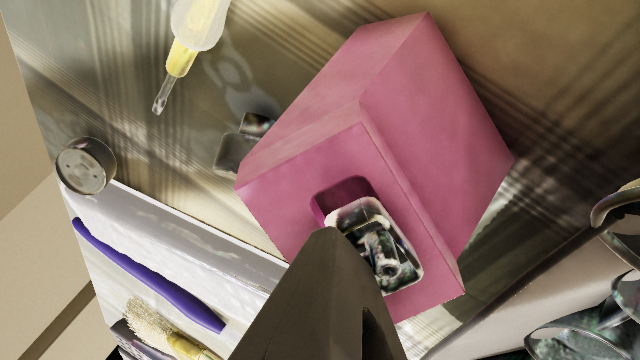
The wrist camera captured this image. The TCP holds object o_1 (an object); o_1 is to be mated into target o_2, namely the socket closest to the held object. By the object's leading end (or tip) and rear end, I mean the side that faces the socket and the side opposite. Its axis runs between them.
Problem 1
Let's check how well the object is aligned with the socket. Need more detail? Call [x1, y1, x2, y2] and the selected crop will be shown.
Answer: [300, 160, 480, 340]
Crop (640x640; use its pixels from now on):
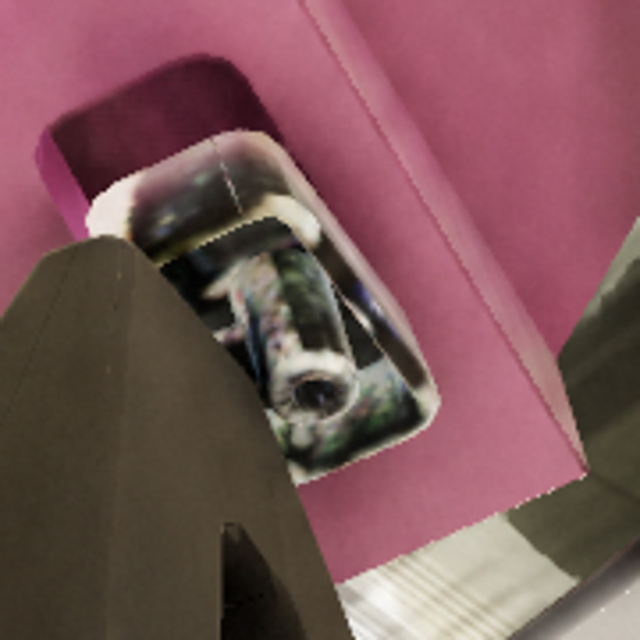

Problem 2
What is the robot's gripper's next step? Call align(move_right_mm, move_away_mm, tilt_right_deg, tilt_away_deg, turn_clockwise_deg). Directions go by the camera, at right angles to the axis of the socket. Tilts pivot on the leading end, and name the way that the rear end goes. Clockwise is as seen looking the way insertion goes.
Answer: align(-2.2, 0.3, -5, -10, 1)

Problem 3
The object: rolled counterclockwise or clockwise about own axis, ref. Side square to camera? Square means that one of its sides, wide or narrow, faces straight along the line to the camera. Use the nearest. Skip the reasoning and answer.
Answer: counterclockwise
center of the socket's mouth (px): (204, 232)
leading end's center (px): (248, 264)
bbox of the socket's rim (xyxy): [5, 33, 396, 413]
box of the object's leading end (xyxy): [90, 118, 402, 400]
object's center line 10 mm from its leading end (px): (281, 401)
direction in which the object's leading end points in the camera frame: [-0.10, -0.60, 0.80]
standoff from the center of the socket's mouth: 4.1 mm
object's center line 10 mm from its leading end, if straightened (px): (260, 376)
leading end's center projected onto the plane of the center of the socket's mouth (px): (244, 223)
